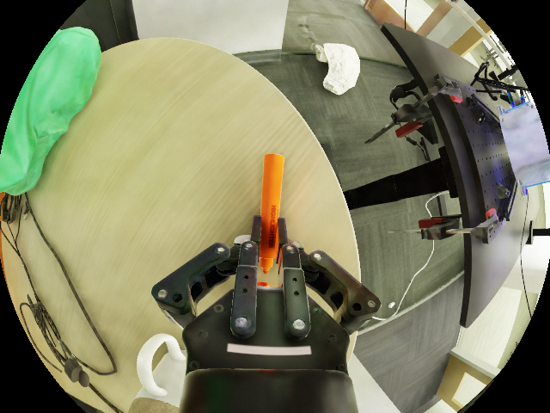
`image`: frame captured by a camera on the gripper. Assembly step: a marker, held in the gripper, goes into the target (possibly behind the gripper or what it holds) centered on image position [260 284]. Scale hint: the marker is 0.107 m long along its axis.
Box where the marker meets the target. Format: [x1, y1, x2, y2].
[200, 200, 300, 300]
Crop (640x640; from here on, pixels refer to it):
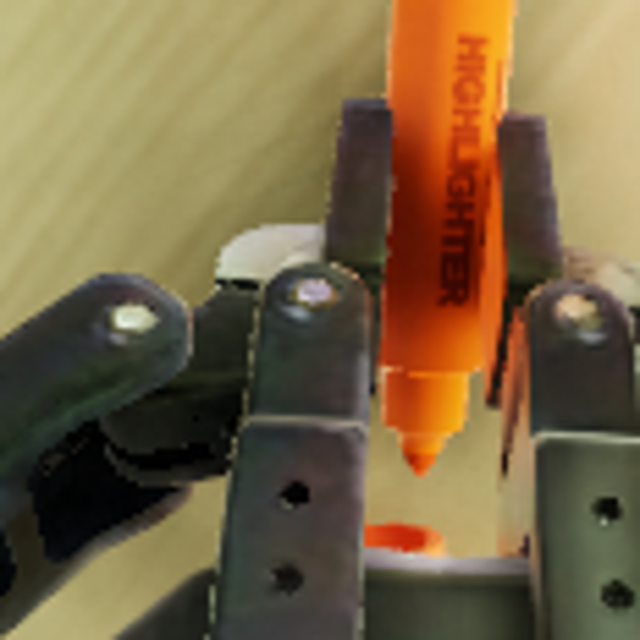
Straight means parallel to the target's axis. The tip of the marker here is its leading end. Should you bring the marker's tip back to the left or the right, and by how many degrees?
The right, 4.8°
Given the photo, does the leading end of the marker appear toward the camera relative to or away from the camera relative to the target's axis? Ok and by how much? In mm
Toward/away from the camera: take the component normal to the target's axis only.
Hard to tell from this view: somewhere between 9 mm toward and 3 mm away. A closer look or another angle would help.
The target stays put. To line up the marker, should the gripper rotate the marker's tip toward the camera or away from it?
Rotate the tip 4.9° toward the camera.
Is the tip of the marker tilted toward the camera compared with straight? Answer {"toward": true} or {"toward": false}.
{"toward": false}
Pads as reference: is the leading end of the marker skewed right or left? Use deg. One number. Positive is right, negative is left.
+0.6
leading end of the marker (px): (418, 480)
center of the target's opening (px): (386, 538)
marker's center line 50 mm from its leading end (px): (443, 132)
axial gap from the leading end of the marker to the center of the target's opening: 9 mm
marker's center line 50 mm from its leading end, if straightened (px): (411, 130)
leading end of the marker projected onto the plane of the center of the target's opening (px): (419, 539)
